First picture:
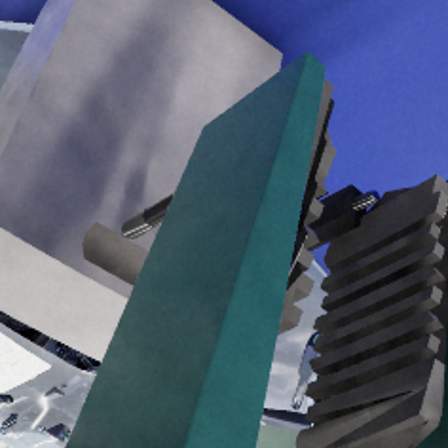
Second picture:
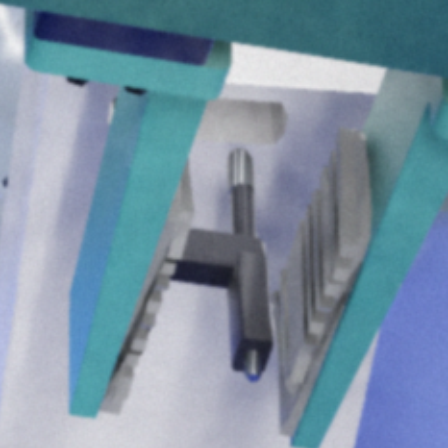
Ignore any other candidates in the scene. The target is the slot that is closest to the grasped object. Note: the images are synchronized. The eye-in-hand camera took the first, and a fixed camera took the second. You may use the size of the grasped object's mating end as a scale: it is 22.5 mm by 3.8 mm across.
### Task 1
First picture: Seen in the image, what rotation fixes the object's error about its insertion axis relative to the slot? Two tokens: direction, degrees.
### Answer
anticlockwise 6.0

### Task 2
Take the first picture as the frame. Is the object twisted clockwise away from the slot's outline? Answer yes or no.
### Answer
Yes

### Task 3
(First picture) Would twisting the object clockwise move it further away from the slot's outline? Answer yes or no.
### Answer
Yes

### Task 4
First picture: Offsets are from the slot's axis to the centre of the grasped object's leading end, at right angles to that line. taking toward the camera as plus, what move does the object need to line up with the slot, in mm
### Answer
+3.9 mm

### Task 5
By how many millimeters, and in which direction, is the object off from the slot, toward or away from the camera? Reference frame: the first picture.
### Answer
3.9 mm away from the camera
